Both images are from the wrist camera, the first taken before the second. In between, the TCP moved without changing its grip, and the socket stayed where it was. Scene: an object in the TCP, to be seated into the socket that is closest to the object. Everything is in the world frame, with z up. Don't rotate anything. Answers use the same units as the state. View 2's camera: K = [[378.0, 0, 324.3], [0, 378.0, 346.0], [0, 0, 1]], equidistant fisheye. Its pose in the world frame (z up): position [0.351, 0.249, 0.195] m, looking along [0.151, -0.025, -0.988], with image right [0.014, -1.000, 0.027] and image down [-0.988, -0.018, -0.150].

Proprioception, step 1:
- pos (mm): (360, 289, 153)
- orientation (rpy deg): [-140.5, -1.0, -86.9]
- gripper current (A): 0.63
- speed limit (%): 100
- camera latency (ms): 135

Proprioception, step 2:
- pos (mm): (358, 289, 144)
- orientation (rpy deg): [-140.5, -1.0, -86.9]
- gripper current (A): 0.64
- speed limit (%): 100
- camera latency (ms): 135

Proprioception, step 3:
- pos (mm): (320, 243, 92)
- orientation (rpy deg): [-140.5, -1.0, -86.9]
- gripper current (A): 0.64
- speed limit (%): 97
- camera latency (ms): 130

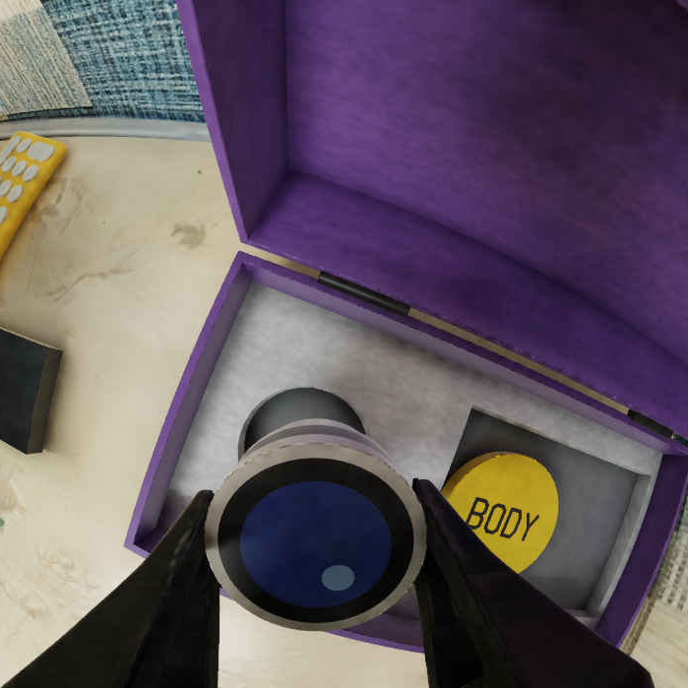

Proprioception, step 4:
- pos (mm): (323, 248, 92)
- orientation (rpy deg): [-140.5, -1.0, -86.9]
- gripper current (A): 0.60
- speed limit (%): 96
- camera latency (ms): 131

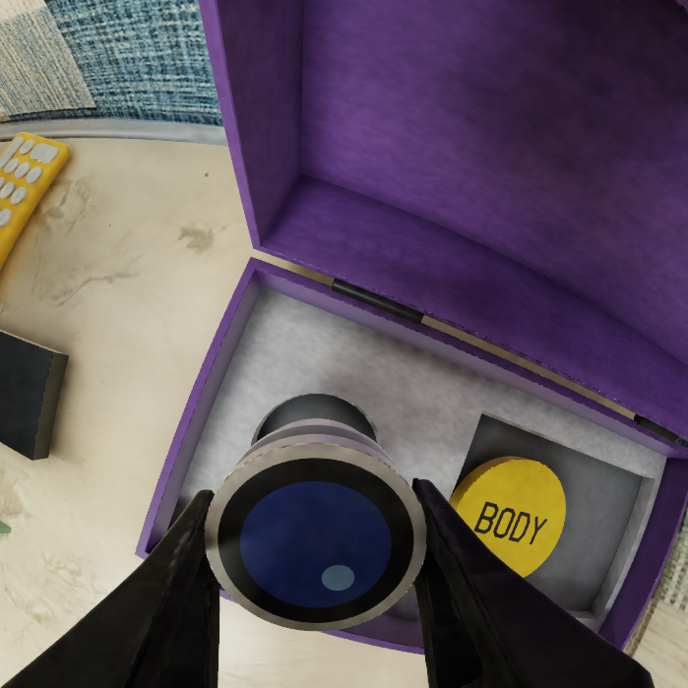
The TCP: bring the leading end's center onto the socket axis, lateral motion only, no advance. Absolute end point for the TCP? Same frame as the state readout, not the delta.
(328, 248, 92)

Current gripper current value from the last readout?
0.60 A
